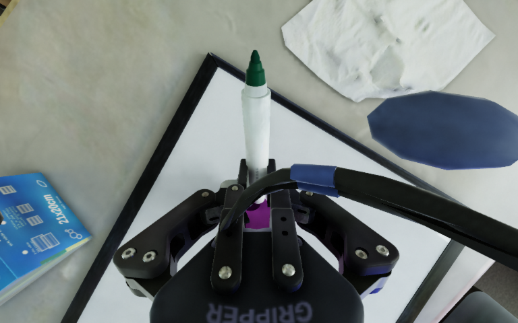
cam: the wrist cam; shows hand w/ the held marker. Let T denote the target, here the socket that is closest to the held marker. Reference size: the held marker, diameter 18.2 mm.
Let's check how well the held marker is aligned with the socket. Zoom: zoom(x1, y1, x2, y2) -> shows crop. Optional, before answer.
zoom(220, 120, 330, 230)
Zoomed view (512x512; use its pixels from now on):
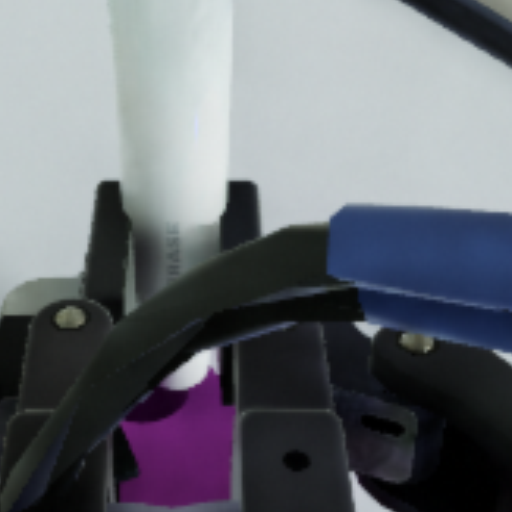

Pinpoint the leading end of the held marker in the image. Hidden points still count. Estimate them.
(177, 365)

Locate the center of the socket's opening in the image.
(142, 390)

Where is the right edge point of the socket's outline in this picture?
(188, 389)

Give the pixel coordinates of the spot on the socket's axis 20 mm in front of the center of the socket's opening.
(140, 314)

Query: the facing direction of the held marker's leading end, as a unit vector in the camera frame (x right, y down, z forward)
[0.01, 0.69, 0.72]

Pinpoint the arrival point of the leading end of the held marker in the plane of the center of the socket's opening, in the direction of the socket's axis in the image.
(177, 376)

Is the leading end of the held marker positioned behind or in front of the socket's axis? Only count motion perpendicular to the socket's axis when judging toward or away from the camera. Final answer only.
Behind

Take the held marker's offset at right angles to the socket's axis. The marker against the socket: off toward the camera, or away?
away

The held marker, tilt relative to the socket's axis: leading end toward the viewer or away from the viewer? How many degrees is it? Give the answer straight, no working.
16° away

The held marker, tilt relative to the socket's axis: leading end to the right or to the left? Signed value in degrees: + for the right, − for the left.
1
